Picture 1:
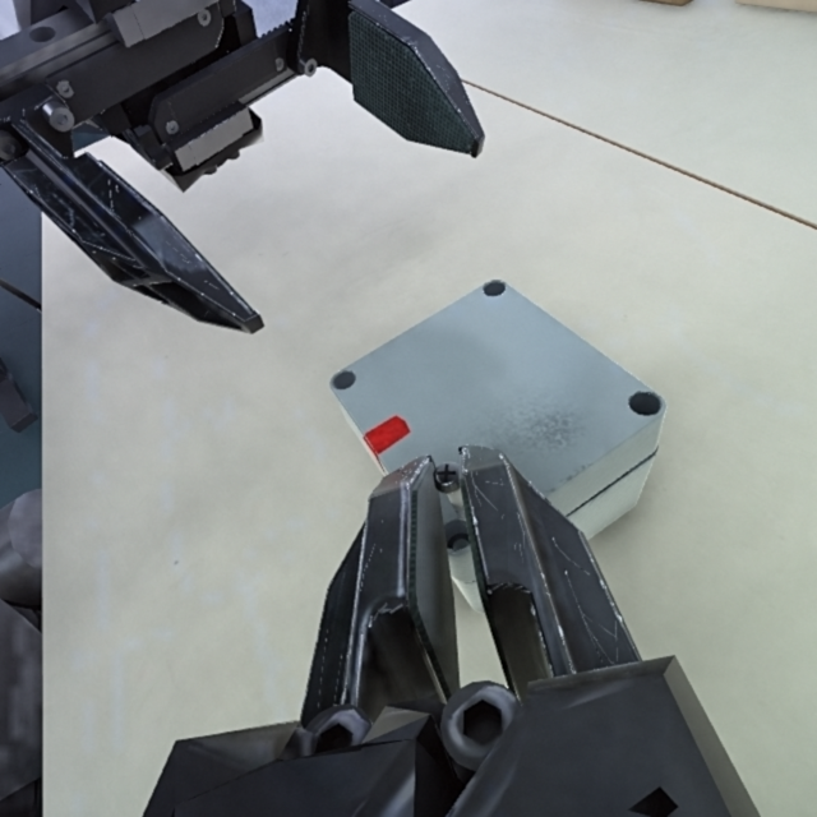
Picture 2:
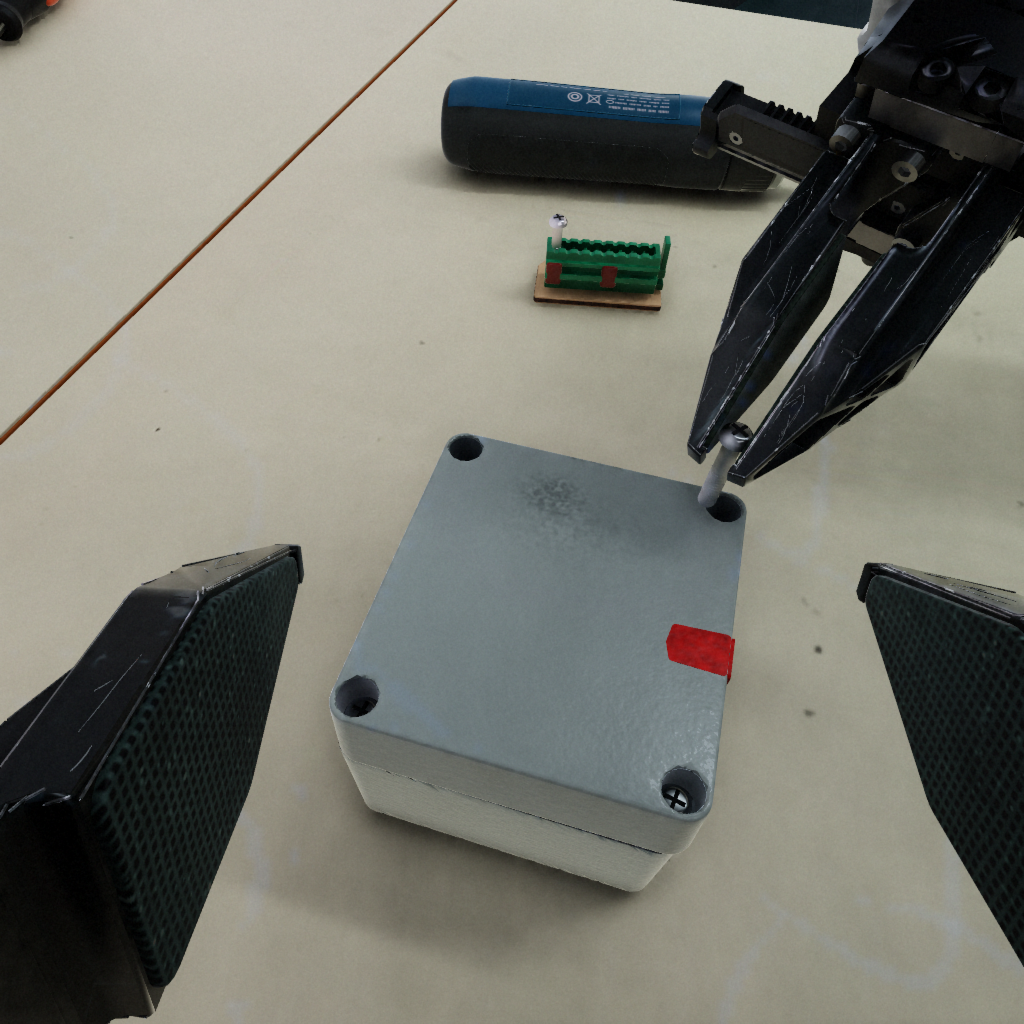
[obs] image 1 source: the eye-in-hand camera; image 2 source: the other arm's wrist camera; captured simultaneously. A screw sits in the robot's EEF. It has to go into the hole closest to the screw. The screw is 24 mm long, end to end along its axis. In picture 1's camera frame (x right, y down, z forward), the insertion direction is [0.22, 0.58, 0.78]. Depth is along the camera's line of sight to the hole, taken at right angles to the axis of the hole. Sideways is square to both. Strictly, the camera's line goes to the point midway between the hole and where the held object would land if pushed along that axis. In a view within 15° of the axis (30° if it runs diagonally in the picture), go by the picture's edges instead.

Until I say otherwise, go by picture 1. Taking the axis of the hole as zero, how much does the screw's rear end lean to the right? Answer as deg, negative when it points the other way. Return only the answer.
-3
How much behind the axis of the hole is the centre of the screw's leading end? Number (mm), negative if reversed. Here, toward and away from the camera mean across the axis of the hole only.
3
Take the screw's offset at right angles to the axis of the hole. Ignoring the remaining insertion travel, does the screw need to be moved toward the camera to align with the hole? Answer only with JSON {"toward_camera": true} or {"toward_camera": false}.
{"toward_camera": true}
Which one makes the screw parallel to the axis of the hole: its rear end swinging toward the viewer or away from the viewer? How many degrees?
2 deg away
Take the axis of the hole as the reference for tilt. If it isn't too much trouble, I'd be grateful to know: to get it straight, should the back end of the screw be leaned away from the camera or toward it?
Away
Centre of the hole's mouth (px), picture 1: (456, 534)
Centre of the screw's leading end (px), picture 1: (466, 514)
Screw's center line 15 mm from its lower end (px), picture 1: (454, 490)
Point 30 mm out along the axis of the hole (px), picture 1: (435, 478)
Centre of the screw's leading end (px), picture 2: (705, 501)
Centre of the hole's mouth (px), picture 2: (724, 507)
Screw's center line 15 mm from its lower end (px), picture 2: (726, 458)
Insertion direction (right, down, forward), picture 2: [-0.03, 0.62, 0.79]
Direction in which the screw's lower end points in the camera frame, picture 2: [-0.09, 0.61, 0.79]
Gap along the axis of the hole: 2 mm
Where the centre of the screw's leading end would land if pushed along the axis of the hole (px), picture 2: (703, 508)
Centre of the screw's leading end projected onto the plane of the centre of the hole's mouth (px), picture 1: (467, 518)
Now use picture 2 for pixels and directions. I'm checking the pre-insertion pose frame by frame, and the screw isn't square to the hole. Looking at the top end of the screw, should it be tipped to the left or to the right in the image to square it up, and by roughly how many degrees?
To the left, about 4°
